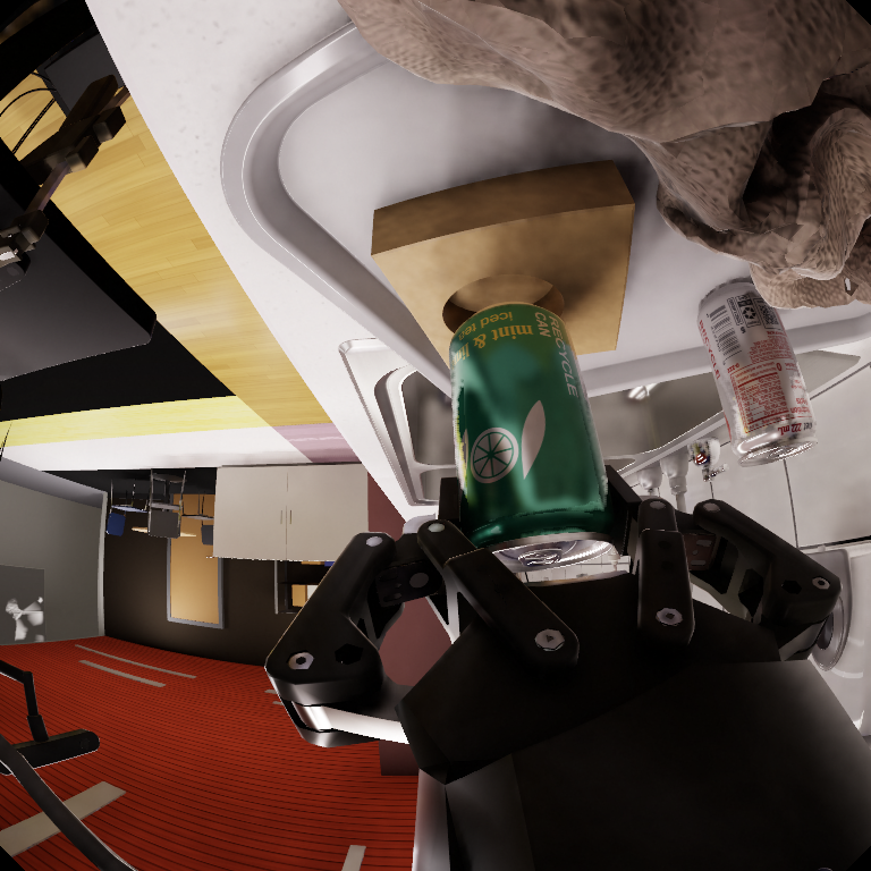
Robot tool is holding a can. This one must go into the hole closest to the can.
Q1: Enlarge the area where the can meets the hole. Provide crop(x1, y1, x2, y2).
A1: crop(210, 190, 690, 670)
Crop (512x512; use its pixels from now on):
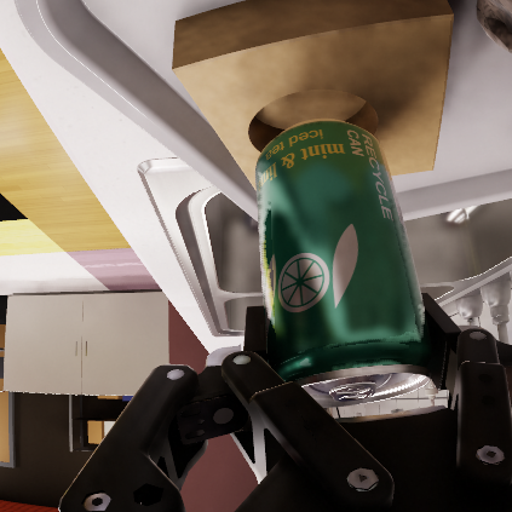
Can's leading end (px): (318, 155)
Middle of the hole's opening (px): (313, 130)
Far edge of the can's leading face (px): (322, 186)
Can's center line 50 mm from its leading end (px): (334, 251)
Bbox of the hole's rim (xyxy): [248, 89, 378, 162]
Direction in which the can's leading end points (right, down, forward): [-0.03, -0.88, 0.48]
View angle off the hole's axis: 56 degrees
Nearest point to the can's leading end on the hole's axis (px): (316, 151)
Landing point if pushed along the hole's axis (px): (315, 133)
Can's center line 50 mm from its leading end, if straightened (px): (331, 261)
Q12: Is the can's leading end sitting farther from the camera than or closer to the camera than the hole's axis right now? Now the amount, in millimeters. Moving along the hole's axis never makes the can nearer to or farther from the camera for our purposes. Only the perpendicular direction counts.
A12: Farther, 2.9 mm
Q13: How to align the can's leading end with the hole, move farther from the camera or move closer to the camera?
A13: Closer
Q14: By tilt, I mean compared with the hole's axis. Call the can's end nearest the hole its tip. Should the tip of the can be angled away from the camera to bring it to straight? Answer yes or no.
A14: no
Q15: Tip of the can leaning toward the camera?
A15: No
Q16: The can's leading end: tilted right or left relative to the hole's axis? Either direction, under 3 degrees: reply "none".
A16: none
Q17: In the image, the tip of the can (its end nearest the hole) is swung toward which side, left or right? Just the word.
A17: left
